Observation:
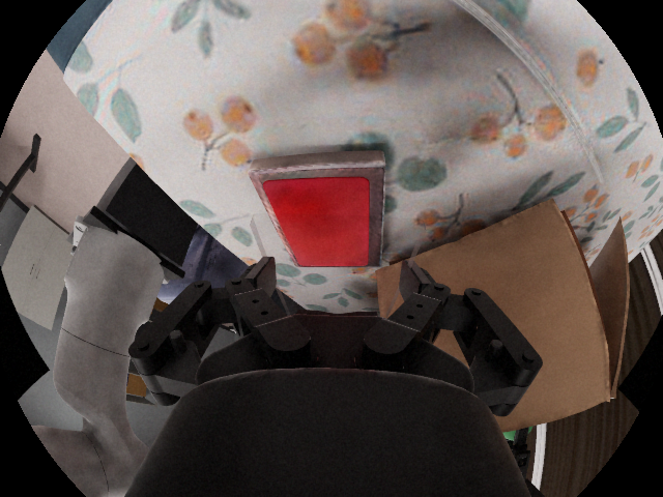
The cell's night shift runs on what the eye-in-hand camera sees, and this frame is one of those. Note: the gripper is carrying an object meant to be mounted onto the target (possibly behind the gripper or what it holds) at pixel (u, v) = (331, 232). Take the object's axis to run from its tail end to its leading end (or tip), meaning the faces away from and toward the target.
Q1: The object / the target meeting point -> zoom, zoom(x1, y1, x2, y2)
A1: zoom(210, 50, 480, 320)
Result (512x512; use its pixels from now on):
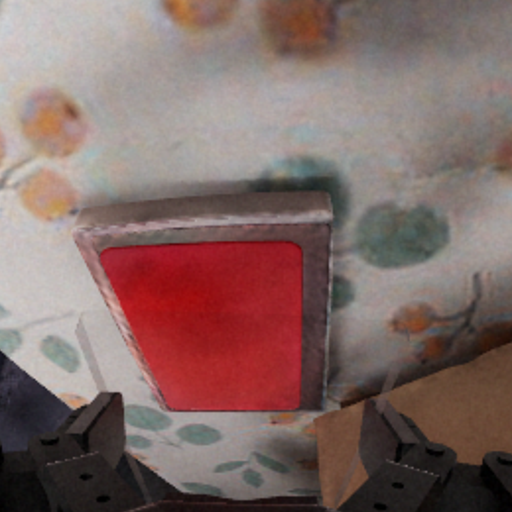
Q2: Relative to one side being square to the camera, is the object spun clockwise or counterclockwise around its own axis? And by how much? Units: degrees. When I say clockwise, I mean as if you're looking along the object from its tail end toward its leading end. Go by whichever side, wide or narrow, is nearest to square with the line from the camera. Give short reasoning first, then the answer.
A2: Across its leading end, its midline runs from [125, 437] to [363, 444]
Square to the camera, that would run from [126, 437] to [364, 443]
So it's rolled about 1° clockwise
Final answer: 1° clockwise
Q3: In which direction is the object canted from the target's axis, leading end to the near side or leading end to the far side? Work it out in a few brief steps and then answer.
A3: Leading end at [245, 442]
10 mm back along its center line: [244, 468]
If it were straight, that would be at [244, 469]
The difference has a component of 0.9 px to the near side
At about 0.99 px/mm, that's 0.9 / 0.99 = 0.9 mm
Its tail end leans asin(0.9 / 10) = 5° that way, so its leading end points to the far side
Final answer: Far side
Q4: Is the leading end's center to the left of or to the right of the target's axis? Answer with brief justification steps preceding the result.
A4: Leading end at [245, 442], target at [229, 345]
Gap along the axis ≈ 41.4 mm
Pushed straight on, it lands at [249, 345]
Its miss has a component of 19.6 px right
Scale that way ≈ 2.53 px/mm
Offset = 19.6 / 2.53 = 7.7 mm
Final answer: Right
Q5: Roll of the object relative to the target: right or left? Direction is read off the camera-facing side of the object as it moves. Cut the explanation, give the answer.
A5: Right
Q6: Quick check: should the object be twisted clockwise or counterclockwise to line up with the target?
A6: counterclockwise
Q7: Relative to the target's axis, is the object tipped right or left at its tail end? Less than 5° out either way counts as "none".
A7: none
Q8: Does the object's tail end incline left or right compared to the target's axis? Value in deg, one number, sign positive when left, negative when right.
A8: -1
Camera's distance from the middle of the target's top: 18.1 cm
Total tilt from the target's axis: 5°
